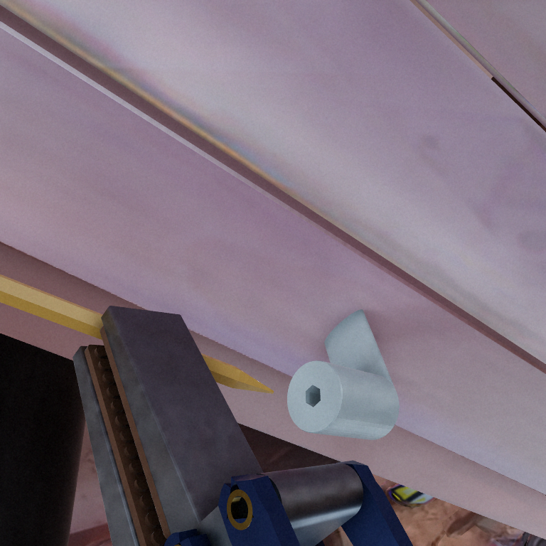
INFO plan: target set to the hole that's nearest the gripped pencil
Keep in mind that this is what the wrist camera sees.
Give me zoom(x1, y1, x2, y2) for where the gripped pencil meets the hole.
zoom(140, 260, 360, 480)
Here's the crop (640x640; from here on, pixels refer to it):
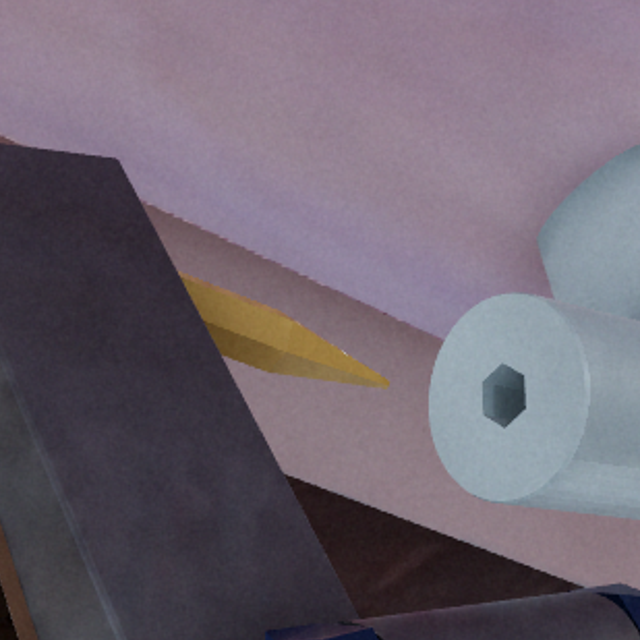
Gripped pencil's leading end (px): [386, 384]
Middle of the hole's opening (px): [503, 395]
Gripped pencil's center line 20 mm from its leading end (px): [223, 321]
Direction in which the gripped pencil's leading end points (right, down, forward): [0.79, 0.40, 0.46]
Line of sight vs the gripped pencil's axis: 58 degrees
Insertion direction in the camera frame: [0.70, 0.26, 0.67]
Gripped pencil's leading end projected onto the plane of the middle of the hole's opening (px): [528, 409]
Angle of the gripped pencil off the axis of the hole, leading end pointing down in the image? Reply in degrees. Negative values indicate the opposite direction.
9
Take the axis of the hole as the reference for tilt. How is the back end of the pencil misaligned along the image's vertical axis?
Tilted up
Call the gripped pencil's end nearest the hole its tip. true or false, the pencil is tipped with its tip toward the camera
true
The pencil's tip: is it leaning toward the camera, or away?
toward
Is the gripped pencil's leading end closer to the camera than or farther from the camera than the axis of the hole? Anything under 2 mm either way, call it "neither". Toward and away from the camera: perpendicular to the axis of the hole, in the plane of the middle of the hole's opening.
Closer
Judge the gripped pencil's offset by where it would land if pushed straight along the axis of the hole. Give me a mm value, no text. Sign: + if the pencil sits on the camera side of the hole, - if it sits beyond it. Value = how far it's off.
3.9
